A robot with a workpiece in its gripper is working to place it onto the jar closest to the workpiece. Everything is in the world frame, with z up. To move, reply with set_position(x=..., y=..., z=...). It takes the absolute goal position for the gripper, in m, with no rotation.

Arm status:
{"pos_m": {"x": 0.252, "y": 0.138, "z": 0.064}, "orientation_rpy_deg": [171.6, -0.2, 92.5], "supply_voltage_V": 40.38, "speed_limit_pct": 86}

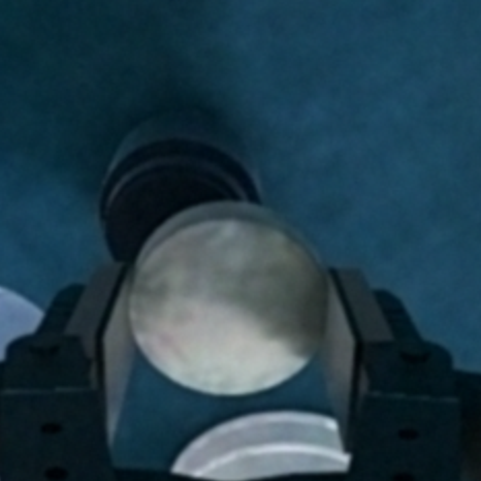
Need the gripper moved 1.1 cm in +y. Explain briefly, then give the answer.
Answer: Now at {"x": 0.252, "y": 0.138, "z": 0.064}
Move by {"x": 0.000, "y": 0.011, "z": 0.000}
x: 0.252 + 0.000 = 0.252
y: 0.138 + 0.011 = 0.149
z: 0.064 + 0.000 = 0.064
Final answer: set_position(x=0.252, y=0.149, z=0.064)

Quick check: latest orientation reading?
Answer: [171.6, -0.2, 92.5]
